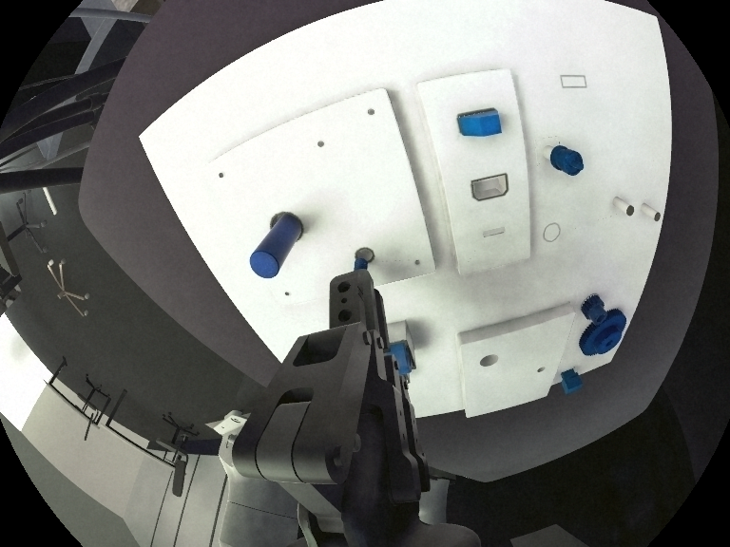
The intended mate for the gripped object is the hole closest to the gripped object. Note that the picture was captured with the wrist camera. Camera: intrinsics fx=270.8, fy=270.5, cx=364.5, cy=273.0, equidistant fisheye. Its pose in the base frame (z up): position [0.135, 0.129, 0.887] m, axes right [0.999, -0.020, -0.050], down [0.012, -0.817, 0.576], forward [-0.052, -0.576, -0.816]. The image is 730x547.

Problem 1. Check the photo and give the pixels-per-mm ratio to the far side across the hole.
1.4
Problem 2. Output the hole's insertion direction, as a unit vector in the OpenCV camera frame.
[0.05, -0.58, 0.82]
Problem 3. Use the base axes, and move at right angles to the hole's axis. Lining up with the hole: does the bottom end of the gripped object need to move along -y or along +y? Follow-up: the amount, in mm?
+y, 3 mm
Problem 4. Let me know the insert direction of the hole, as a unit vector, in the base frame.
[0.00, 0.00, -1.00]
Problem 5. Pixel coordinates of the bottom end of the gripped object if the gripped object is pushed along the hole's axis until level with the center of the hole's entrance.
[361, 260]
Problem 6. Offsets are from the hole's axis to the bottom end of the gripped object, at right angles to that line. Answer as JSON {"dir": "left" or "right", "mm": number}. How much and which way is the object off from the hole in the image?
{"dir": "left", "mm": 2}
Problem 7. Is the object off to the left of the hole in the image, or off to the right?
It's off to the left.
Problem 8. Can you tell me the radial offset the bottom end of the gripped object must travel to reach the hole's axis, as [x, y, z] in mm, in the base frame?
[2.0, 3.0, 0.0]
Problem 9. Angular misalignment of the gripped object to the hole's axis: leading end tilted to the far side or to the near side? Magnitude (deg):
Unclear from this view: probably between 20° to the near side and 13° to the far side. A closer look or another angle would help.
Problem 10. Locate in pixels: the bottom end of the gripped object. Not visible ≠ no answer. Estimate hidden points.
[361, 262]
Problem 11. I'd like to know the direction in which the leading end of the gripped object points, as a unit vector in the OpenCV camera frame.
[0.06, -0.77, 0.64]
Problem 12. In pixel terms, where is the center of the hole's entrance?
[364, 255]
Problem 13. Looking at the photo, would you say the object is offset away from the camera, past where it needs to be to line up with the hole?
Yes
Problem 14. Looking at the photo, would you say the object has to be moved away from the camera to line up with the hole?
No
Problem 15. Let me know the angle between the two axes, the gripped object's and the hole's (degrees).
15°
